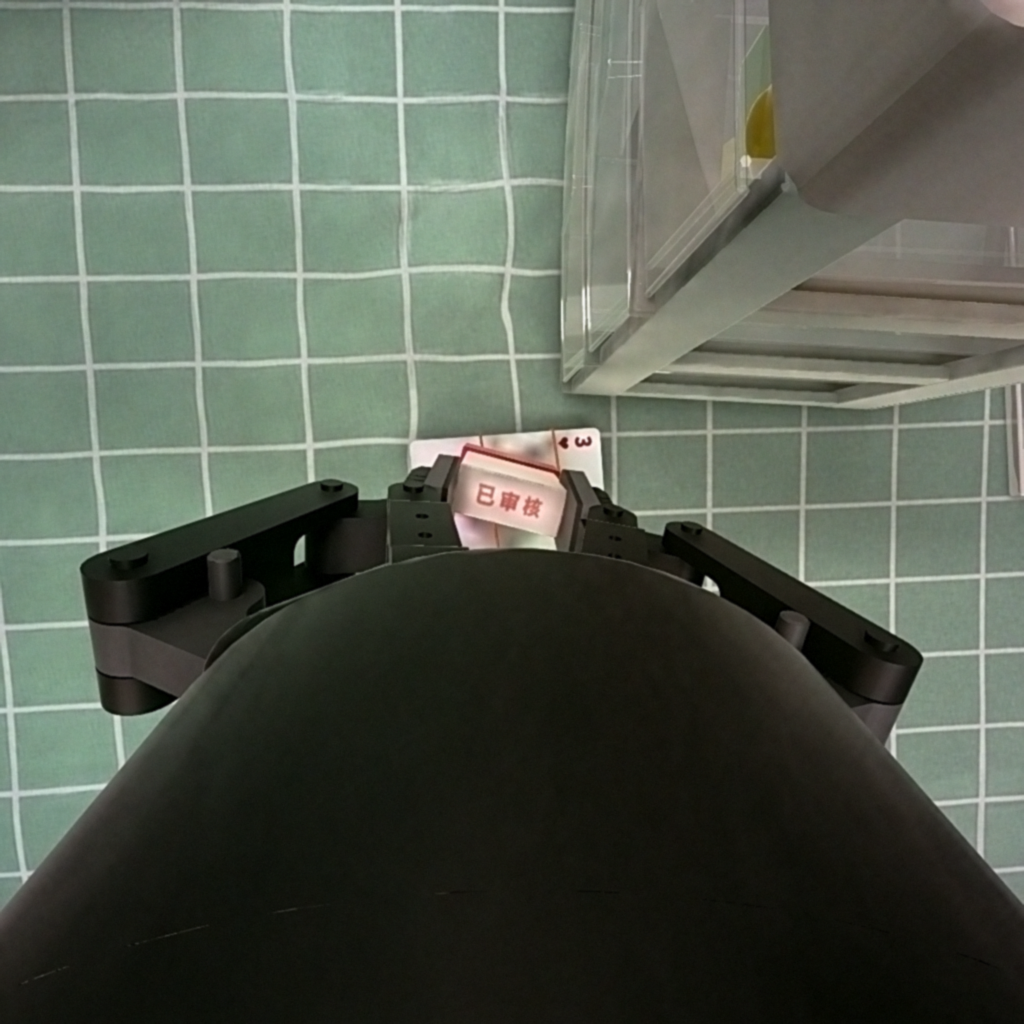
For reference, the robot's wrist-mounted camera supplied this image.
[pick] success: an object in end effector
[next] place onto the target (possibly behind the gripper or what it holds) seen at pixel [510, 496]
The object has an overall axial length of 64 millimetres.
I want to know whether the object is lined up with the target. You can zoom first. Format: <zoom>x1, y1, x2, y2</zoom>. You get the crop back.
<zoom>350, 270, 720, 640</zoom>
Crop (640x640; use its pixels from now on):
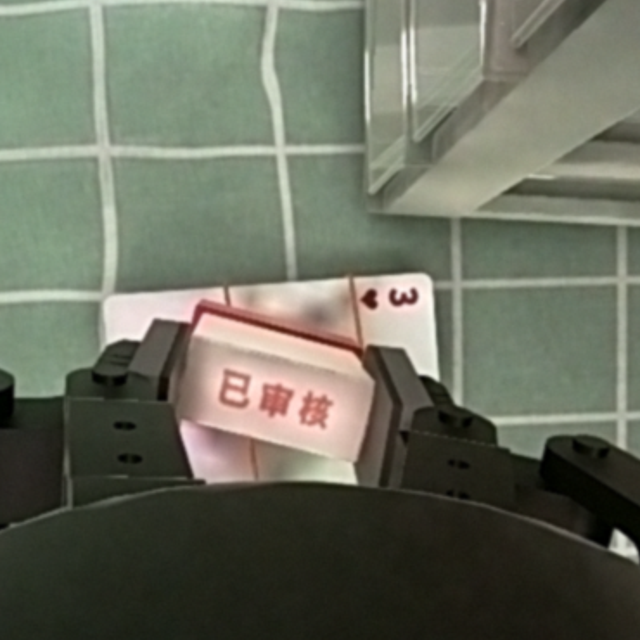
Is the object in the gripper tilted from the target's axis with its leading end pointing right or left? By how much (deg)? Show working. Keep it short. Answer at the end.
Leading end at (268, 354)
50 mm back along its center line: (273, 387)
If it were straight, that would be at (279, 353)
The difference has a component of 5.7 px left
At about 5.39 px/mm, that's 5.7 / 5.39 = 1.1 mm
Its back end leans asin(1.1 / 50) = 1° that way, so its leading end points right
Answer: right, 1 degree
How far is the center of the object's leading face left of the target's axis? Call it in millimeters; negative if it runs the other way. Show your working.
Leading end at (268, 354), target at (277, 392)
Gap along the axis ≈ 17.3 mm
Pushed straight on, it lands at (265, 354)
Its miss has a component of 11.5 px left
Scale that way ≈ 3.9 px/mm
Offset = 11.5 / 3.9 = 2.9 mm
Answer: 2.9
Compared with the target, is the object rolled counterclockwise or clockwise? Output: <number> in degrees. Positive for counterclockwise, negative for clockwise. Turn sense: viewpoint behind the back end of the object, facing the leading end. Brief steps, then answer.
Across its leading end, its midline runs from (191, 334) to (344, 374)
Matched to the target, that would run from (189, 360) to (346, 348)
So it's rolled about 19° clockwise
Answer: -19
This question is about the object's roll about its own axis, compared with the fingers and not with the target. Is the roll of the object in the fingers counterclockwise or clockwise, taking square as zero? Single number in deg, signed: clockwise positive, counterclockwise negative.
8
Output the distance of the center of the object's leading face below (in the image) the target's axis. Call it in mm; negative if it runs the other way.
-9.7
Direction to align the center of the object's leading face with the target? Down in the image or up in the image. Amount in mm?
down, 9.7 mm
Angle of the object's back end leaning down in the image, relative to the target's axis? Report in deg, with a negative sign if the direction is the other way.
7
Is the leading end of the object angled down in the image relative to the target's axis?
no
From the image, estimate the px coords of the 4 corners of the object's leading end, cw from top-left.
(200, 298), (354, 338), (334, 409), (182, 369)
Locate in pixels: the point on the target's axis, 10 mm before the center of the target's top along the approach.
(279, 394)
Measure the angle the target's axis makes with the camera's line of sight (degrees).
4 degrees
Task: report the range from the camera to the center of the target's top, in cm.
24.2 cm
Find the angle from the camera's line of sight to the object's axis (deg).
7 degrees
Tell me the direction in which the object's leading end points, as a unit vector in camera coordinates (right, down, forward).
[-0.03, -0.19, 0.98]
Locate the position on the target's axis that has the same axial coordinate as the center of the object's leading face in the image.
(280, 395)
